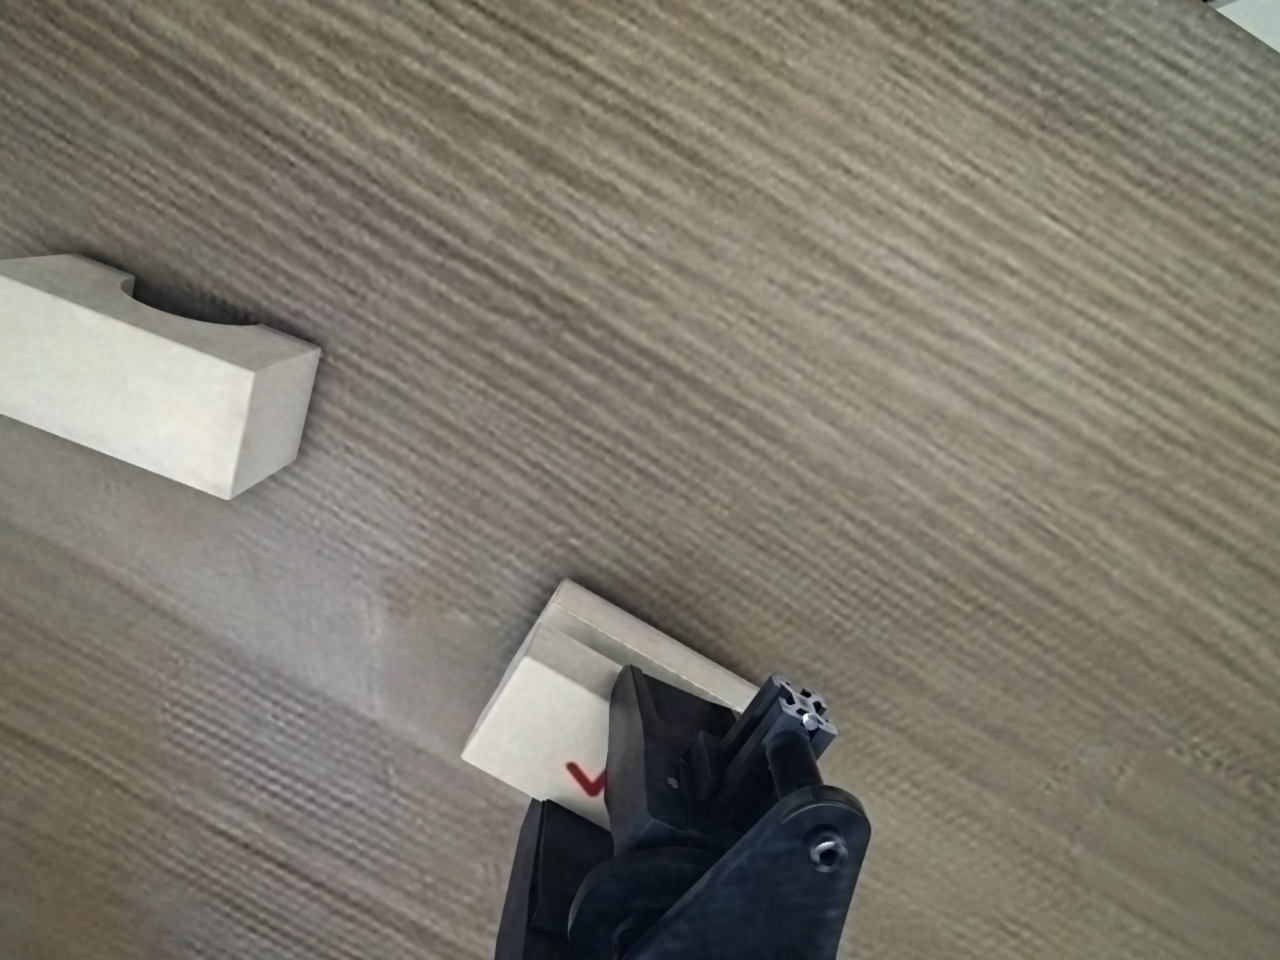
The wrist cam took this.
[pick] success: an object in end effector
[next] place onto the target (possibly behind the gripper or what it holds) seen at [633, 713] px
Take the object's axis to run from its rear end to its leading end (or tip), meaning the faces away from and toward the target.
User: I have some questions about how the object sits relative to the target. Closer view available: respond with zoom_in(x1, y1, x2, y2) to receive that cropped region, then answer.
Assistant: zoom_in(370, 380, 910, 920)
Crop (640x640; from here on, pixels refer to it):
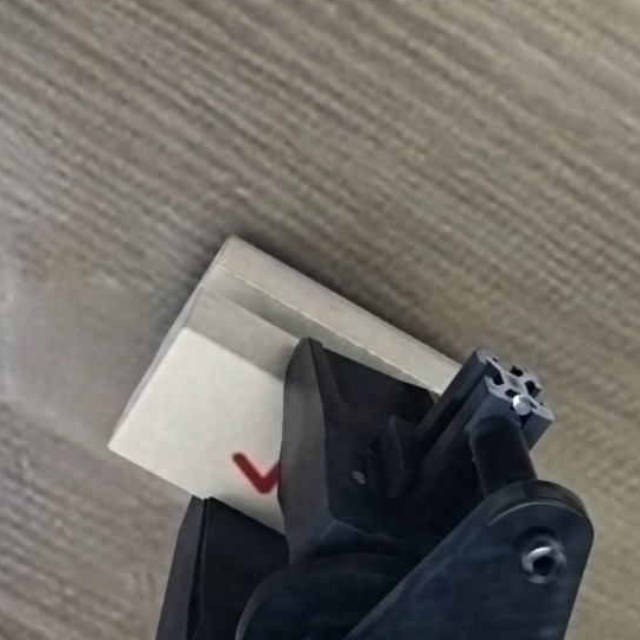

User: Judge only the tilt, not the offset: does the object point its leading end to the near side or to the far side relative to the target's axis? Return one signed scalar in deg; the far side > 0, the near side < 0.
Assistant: -1

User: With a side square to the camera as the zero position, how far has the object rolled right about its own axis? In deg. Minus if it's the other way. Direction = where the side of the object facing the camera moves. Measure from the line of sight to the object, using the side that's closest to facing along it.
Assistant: +20

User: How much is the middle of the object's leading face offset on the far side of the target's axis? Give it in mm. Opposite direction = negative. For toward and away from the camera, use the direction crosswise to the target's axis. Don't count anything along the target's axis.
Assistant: -2.8

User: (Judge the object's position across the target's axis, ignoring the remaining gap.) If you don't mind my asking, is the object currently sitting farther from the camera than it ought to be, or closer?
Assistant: closer

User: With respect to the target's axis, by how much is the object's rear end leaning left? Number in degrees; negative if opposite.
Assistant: -1

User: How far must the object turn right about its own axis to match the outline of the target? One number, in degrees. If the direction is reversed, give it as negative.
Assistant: 0

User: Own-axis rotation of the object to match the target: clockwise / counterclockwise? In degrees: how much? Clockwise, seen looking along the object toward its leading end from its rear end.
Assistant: 0°

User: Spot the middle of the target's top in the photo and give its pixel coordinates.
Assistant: [312, 395]

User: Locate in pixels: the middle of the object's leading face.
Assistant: [305, 421]

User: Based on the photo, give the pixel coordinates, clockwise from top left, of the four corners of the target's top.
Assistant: [213, 260], [486, 417], [405, 522], [144, 375]

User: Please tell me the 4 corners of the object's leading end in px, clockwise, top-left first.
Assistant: [201, 282], [487, 444], [402, 550], [129, 399]

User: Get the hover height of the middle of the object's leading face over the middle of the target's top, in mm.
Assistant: 12.7 mm

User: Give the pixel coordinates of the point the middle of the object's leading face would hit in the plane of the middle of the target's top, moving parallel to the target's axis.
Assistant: [314, 383]
